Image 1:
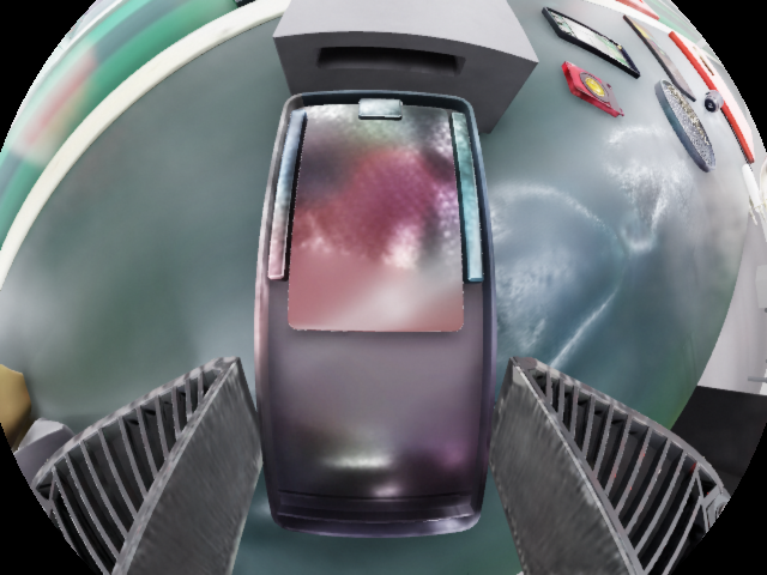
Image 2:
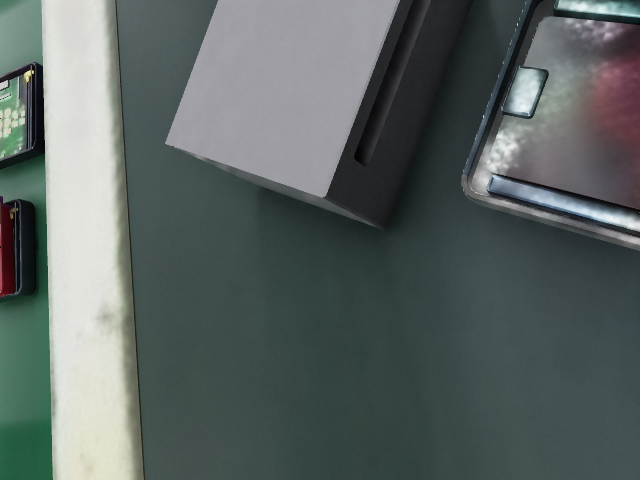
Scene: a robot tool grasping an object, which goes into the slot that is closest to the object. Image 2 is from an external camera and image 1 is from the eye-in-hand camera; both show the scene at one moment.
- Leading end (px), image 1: [378, 99]
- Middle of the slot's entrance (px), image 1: [389, 58]
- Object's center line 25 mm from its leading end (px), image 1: [376, 173]
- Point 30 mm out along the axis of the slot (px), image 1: [388, 118]
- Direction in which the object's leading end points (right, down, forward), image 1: [0.01, -0.99, 0.12]
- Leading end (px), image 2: [495, 93]
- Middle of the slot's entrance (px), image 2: [395, 70]
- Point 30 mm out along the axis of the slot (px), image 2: [507, 93]
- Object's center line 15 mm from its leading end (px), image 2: [564, 106]
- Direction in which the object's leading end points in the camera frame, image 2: [-0.83, -0.32, 0.46]
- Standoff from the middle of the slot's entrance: 29.0 mm
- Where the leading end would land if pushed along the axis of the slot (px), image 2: [383, 70]
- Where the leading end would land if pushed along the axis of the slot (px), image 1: [380, 43]
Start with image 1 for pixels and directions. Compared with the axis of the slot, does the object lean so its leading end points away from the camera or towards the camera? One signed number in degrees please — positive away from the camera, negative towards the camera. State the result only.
1
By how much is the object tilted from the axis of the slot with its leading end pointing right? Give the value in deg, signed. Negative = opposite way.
0
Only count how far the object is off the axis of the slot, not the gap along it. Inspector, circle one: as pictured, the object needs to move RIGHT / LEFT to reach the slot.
Right
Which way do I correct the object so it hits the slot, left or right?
right
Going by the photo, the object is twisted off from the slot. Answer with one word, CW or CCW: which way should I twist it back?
CW
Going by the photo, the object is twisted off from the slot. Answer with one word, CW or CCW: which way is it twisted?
CCW
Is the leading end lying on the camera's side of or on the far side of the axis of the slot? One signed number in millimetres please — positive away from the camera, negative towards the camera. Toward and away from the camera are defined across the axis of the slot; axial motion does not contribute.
-7.3
